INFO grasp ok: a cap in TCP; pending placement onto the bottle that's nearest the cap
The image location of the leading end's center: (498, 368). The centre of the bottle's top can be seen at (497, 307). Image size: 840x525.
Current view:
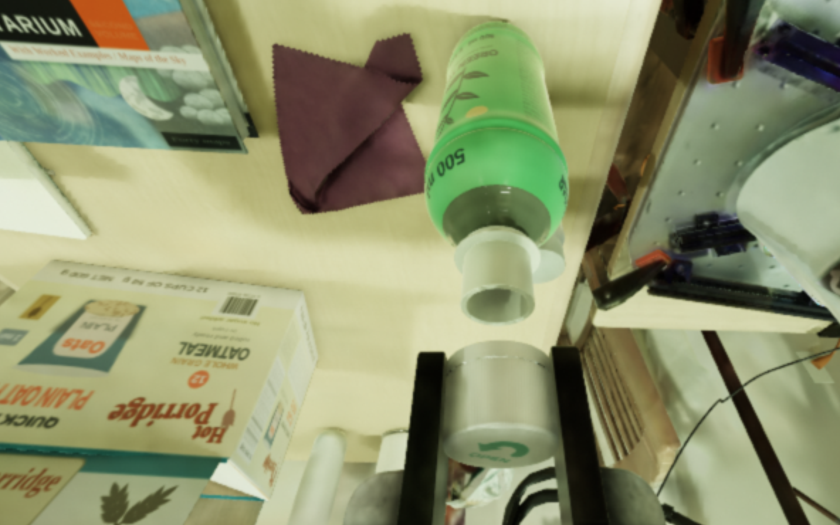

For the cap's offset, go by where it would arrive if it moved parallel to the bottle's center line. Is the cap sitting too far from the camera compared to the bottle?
No

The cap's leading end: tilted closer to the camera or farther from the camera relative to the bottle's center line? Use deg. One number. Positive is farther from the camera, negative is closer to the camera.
3

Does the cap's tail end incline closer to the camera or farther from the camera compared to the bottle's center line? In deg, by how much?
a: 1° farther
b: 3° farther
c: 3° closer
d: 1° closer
c

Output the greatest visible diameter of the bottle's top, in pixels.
75 px

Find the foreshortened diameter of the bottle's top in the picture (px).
41 px

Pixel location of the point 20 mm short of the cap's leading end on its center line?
(501, 447)

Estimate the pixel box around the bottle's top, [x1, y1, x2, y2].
[460, 284, 535, 326]

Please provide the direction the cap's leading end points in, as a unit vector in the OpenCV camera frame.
[0.00, -0.63, 0.77]

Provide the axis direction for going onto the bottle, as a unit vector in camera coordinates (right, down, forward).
[0.02, -0.68, 0.73]

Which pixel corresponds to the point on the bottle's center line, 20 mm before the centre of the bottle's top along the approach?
(498, 366)

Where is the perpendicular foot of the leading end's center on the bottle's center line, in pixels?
(498, 371)

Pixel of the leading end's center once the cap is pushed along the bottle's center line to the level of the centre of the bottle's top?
(498, 303)
